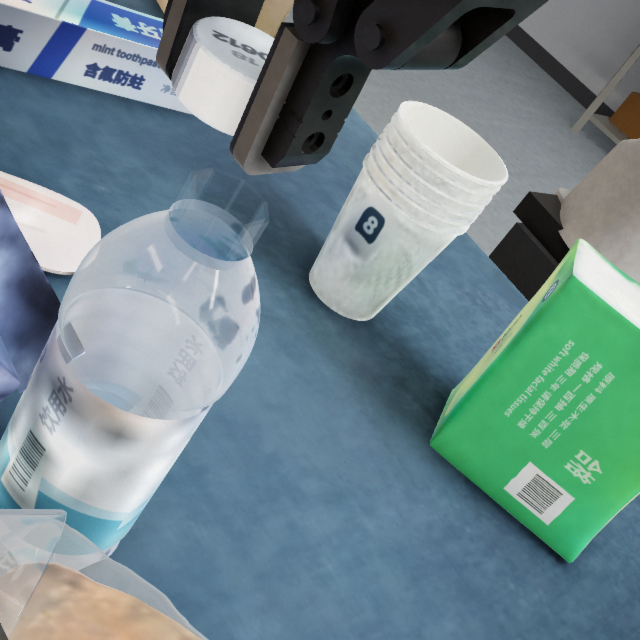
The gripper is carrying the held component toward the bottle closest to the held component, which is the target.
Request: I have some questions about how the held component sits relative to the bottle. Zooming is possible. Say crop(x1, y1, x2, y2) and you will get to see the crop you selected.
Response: crop(80, 10, 360, 290)
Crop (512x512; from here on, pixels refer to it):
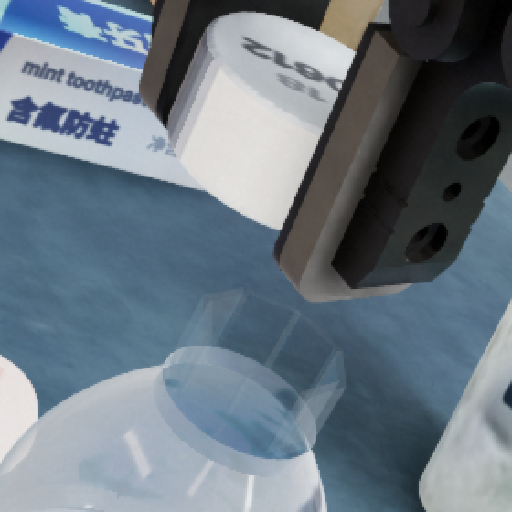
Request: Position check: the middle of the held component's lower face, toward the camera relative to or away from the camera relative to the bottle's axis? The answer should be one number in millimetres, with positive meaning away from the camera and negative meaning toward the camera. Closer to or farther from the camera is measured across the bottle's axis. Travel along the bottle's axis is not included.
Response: -6.3
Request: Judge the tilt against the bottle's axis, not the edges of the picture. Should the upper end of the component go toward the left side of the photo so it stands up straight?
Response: No
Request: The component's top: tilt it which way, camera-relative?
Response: Away from the camera.
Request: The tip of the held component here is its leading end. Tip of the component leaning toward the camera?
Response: No
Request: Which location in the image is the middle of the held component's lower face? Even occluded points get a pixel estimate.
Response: [268, 174]
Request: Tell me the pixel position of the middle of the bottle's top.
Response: [275, 340]
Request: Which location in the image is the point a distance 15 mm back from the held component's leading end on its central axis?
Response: [313, 80]
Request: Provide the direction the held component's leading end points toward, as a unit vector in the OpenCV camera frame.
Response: [-0.45, 0.68, 0.58]
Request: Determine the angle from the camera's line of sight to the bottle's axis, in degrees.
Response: 61°
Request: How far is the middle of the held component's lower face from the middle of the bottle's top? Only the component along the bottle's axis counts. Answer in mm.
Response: 25.7 mm
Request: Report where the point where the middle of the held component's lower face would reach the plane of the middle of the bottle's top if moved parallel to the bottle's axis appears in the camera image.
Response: [192, 317]
